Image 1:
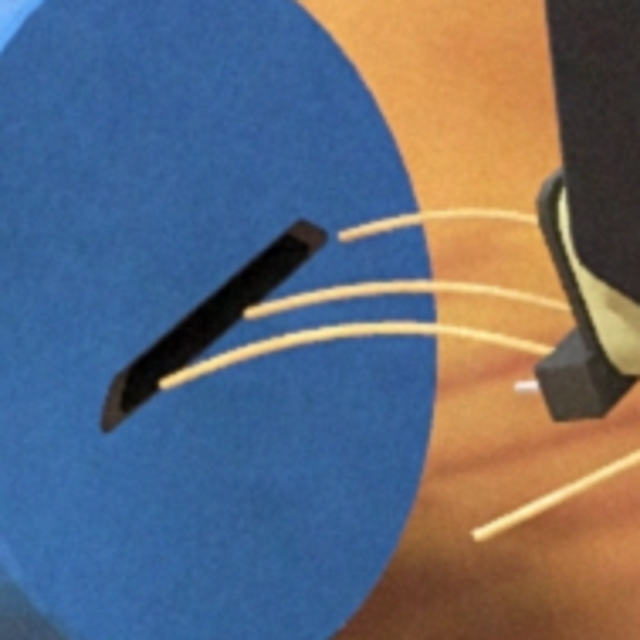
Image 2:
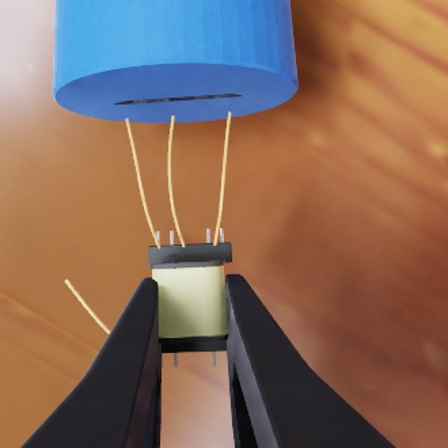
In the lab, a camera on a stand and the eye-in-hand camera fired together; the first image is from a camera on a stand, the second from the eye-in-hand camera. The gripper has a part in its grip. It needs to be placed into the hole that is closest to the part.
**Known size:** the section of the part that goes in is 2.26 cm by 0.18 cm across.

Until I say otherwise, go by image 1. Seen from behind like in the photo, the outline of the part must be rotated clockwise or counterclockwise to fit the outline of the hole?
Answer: counterclockwise

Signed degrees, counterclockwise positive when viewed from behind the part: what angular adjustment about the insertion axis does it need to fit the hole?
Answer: +2

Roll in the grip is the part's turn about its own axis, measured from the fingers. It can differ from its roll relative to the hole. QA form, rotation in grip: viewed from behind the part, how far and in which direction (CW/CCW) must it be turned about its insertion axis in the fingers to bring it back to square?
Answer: 6° CW
